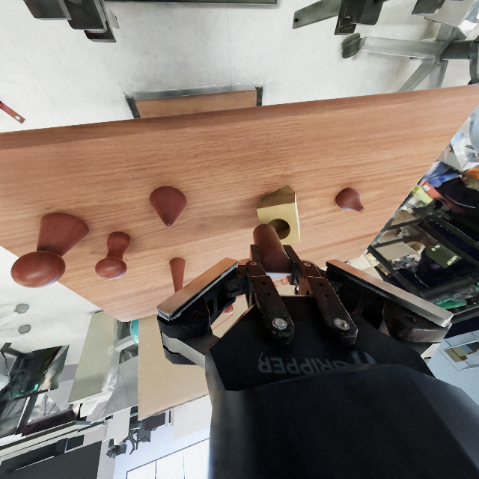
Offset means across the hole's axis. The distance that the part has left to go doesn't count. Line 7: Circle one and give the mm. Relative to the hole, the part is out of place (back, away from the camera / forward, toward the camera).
Back, away from the camera, 7.1 mm

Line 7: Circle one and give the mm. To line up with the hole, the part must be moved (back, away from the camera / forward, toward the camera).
Forward, toward the camera, 7.1 mm

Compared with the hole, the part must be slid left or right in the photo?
Right

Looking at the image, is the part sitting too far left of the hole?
Yes

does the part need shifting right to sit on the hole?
yes

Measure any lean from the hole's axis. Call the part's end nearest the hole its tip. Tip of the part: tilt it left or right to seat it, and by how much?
Right by 15.2°

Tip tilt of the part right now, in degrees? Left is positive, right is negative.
+15.2°

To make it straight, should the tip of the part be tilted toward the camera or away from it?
The tip should be tilted 7.3° toward the camera.
